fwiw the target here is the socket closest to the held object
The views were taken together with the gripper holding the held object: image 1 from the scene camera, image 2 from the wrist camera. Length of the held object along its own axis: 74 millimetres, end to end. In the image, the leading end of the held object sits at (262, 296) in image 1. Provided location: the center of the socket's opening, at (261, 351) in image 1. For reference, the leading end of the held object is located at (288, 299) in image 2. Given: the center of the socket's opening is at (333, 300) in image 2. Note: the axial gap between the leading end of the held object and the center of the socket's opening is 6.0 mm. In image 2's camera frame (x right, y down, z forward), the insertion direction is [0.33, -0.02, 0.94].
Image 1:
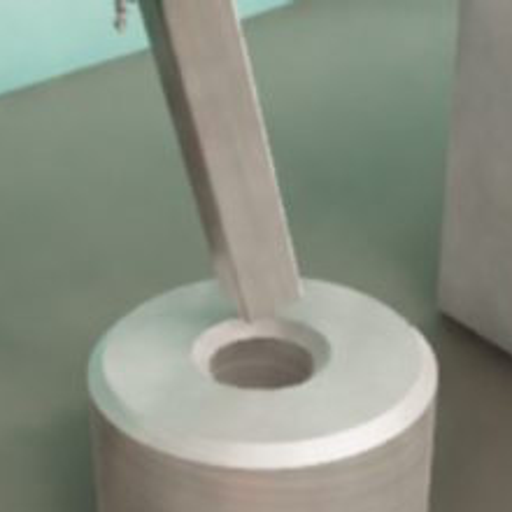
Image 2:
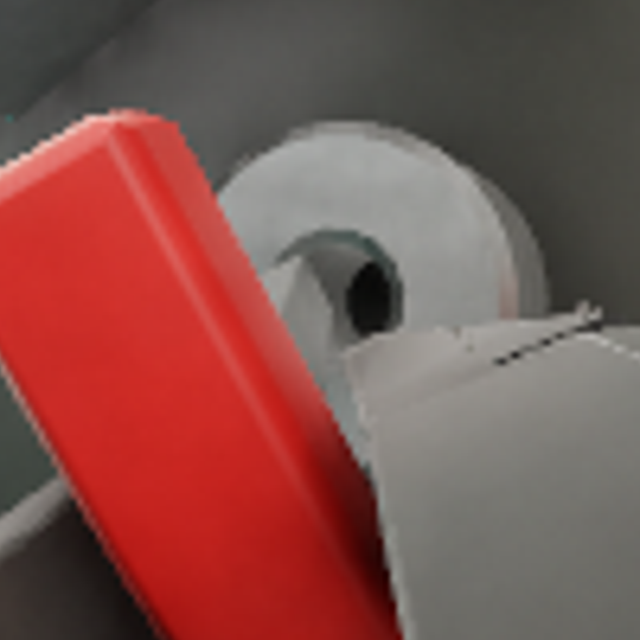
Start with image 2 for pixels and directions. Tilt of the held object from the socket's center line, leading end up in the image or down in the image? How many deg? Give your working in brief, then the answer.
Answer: Leading end at (288, 299)
50 mm back along its center line: (249, 412)
If it were straight, that would be at (71, 293)
The difference has a component of 112.9 px down in the image
At about 13.1 px/mm, that's 112.9 / 13.1 = 8.6 mm
Its tail end leans asin(8.6 / 50) = 10° that way, so its leading end points up in the image
So: up, 10°

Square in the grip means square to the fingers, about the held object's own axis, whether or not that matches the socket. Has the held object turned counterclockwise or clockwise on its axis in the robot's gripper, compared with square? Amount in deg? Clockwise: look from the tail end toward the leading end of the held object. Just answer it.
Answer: counterclockwise, 2°

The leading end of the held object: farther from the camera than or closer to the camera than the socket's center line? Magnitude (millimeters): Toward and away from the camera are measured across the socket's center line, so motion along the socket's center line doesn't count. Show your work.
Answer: Image 2: leading end at (288, 299), socket at (333, 300)
Image 1: leading end at (262, 296), socket at (261, 351)
Let g be the gap along the axis, d the offset away from image 2's camera, and s the offset downward in image 2
s ≈ -0.1 mm
In image 2 it looks 5.2 mm out along the axis: 0.3 g + 0.95 d = 5.2
In image 1 it looks 7.0 mm out along the axis: 0.85 g + 0.53 d + 0.01 s = 7.0
Solving: g = 6.0 mm, d = 3.6 mm
So: farther, 3.6 mm

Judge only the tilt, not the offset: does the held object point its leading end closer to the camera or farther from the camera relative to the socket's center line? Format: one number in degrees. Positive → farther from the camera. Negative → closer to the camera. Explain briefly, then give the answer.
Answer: Leading end at (288, 299)
50 mm back along its center line: (249, 412)
If it were straight, that would be at (71, 293)
The difference has a component of 164.9 px closer to the camera
At about 11.78 px/mm, that's 164.9 / 11.78 = 14.0 mm
Its tail end leans asin(14.0 / 50) = 16° that way, so its leading end points farther from the camera
So: 16
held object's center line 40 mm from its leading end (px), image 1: (193, 34)
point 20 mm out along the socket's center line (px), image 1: (261, 207)
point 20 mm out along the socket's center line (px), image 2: (275, 299)
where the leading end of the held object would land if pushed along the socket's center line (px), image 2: (305, 299)
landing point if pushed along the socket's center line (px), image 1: (262, 337)
